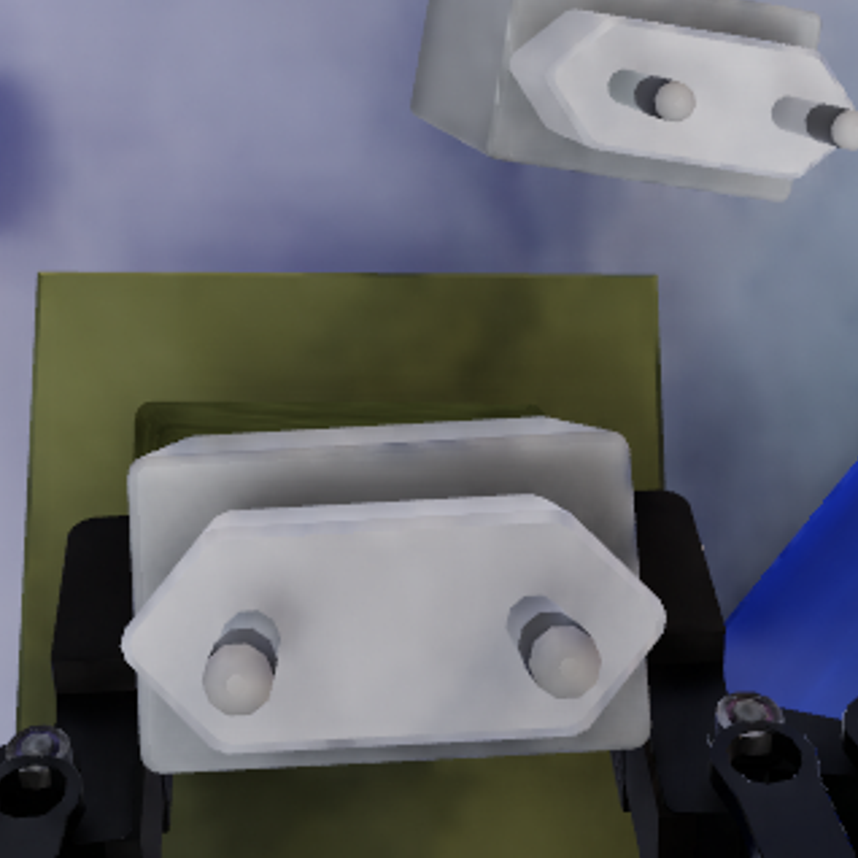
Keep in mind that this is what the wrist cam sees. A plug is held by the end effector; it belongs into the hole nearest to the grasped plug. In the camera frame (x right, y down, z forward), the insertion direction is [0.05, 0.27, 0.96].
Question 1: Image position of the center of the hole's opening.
(338, 540)
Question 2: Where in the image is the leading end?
(374, 545)
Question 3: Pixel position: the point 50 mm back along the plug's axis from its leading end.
(386, 603)
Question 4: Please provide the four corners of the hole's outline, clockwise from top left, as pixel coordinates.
(135, 400), (546, 404), (552, 687), (125, 680)
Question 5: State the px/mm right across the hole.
10.1
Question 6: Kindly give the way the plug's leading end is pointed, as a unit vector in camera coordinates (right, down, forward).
[0.03, 0.13, 0.99]
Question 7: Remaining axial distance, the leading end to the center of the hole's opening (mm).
Unclear when looking along the axis: roughly 0 to 10 mm. A look from the side would help.
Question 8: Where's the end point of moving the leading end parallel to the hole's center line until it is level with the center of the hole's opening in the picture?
(374, 550)
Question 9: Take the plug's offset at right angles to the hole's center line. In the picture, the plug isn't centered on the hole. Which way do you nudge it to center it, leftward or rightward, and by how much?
Leftward, 3.5 mm
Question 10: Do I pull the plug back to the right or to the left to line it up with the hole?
left
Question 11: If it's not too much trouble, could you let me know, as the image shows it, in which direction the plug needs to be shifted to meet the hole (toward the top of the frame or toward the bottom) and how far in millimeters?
Toward the top of the frame, 0.9 mm
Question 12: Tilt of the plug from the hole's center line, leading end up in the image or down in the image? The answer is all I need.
up
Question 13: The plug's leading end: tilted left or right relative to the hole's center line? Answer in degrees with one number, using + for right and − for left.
-1
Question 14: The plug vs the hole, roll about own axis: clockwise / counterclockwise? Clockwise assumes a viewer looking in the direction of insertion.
counterclockwise
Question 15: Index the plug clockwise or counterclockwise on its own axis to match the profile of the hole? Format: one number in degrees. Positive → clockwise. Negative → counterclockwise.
4
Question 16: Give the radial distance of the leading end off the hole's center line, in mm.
3.6 mm
